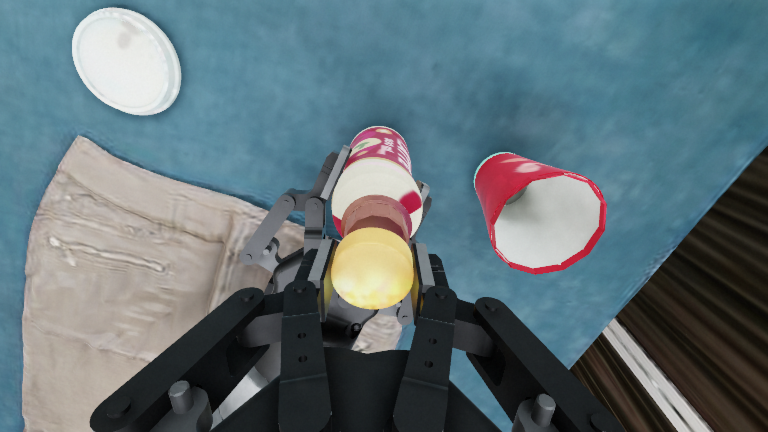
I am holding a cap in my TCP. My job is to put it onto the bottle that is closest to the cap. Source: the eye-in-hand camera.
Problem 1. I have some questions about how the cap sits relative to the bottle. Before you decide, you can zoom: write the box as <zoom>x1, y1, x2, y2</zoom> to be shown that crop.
<zoom>300, 180, 430, 310</zoom>
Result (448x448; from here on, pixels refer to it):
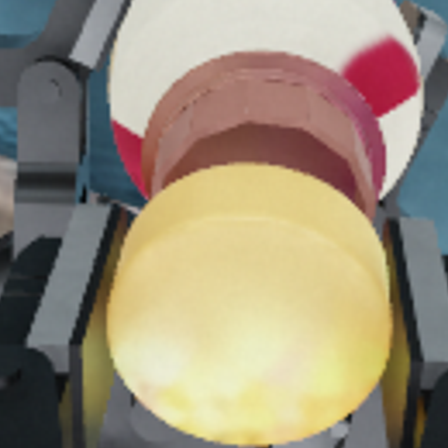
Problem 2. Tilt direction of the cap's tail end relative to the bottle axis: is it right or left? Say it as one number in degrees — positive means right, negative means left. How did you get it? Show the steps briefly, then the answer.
Leading end at (256,270)
10 mm back along its center line: (253,312)
If it were straight, that would be at (254,309)
The difference has a component of 0.4 px left
At about 7.22 px/mm, that's 0.4 / 7.22 = 0.1 mm
Its tail end leans asin(0.1 / 10) = 1° that way, so its leading end points right
=> -1
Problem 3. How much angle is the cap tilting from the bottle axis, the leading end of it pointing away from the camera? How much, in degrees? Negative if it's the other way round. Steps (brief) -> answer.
Leading end at (256,270)
10 mm back along its center line: (253,312)
If it were straight, that would be at (254,309)
The difference has a component of 2.9 px away from the camera
At about 6.05 px/mm, that's 2.9 / 6.05 = 0.5 mm
Its tail end leans asin(0.5 / 10) = 3° that way, so its leading end points toward the camera
=> -3
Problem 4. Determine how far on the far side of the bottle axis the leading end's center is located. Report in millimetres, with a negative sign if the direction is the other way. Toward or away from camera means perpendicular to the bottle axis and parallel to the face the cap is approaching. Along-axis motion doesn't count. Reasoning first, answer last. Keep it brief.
Leading end at (256,270), bottle at (261,218)
Gap along the axis ≈ 2.3 mm
Pushed straight on, it lands at (256,262)
Its miss has a component of 44.5 px away from the camera
Scale that way ≈ 5.89 px/mm
Offset = 44.5 / 5.89 = 7.6 mm
=> +7.6
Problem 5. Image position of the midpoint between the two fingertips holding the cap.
(252,286)
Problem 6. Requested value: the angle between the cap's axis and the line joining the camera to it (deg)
35 degrees
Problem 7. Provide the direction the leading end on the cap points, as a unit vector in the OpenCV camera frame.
[0.01, -0.47, 0.88]
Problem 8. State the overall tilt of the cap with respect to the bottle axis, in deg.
3 degrees
